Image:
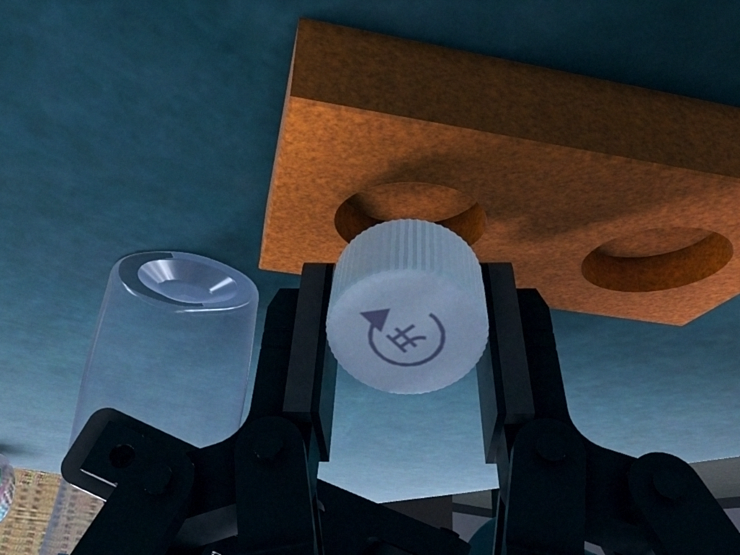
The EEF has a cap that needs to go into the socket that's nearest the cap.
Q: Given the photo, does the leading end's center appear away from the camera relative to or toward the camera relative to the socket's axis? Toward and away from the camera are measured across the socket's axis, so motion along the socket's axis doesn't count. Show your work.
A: Leading end at (407, 283), socket at (410, 225)
Gap along the axis ≈ 19.7 mm
Pushed straight in, it lands at (409, 205)
Its miss has a component of 19.7 px toward the camera
Scale that way ≈ 2.24 px/mm
Offset = 19.7 / 2.24 = 8.8 mm
Answer: toward
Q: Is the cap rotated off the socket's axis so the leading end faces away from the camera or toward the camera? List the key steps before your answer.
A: If it were straight, the cap would be seen about 64° from end-on
It's seen about 34° from end-on
Its back end leans 64 - 34 = 30° toward the camera, so its leading end points away from the camera
Answer: away
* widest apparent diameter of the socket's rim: 153 px
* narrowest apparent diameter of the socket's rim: 78 px
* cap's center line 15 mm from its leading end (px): (406, 325)
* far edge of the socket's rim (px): (409, 260)
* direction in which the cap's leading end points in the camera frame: [0.06, -0.55, 0.83]
